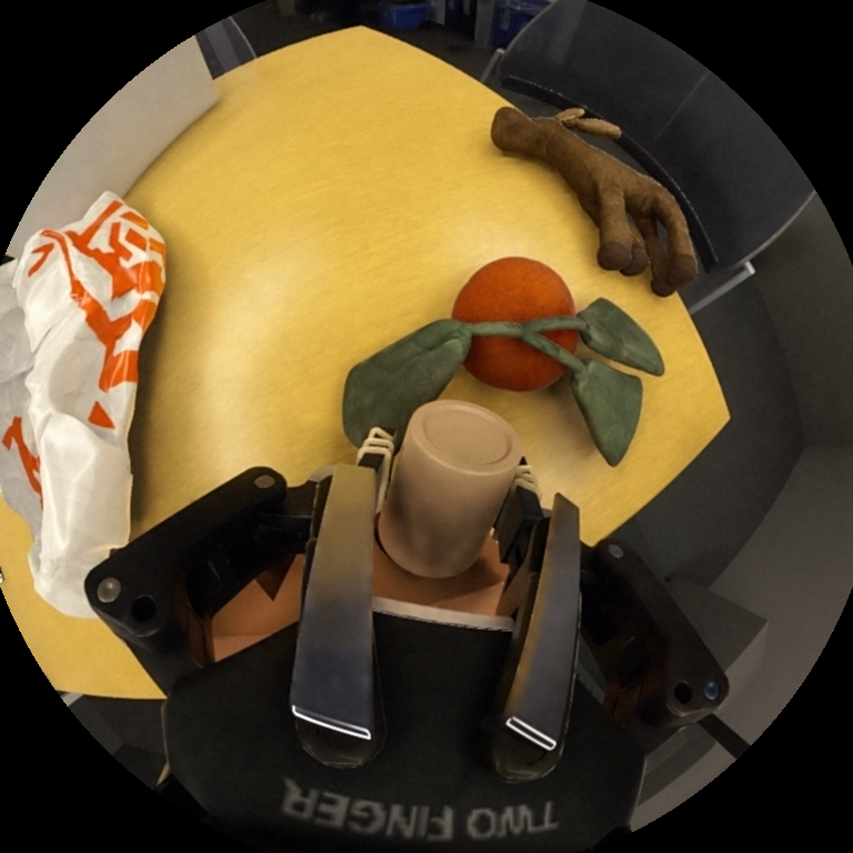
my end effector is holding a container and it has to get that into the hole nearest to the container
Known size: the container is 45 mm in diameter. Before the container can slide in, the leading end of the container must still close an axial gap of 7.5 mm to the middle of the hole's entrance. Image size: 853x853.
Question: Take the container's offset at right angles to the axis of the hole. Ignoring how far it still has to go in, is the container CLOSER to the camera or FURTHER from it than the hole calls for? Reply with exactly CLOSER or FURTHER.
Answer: CLOSER
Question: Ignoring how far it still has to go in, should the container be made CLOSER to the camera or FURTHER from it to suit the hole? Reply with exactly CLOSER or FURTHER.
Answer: FURTHER
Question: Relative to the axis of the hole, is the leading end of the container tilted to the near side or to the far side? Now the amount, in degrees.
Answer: 9 deg to the far side
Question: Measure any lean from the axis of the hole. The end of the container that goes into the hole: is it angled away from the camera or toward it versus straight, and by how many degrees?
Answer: Away from the camera, 9°
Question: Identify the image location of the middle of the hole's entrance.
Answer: (423, 531)
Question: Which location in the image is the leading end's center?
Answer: (431, 530)
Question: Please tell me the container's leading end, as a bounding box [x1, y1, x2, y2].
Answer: [378, 490, 482, 578]
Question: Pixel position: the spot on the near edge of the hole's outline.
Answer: (410, 569)
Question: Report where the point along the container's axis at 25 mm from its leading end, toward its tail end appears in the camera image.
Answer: (446, 492)
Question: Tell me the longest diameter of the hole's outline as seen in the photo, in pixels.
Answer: 102
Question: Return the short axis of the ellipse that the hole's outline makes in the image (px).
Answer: 72
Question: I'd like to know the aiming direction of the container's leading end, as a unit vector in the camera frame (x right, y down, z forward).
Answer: [-0.20, 0.79, 0.59]
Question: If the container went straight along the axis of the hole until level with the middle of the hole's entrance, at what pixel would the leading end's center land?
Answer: (427, 541)
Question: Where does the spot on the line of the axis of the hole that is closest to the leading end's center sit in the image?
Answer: (427, 520)
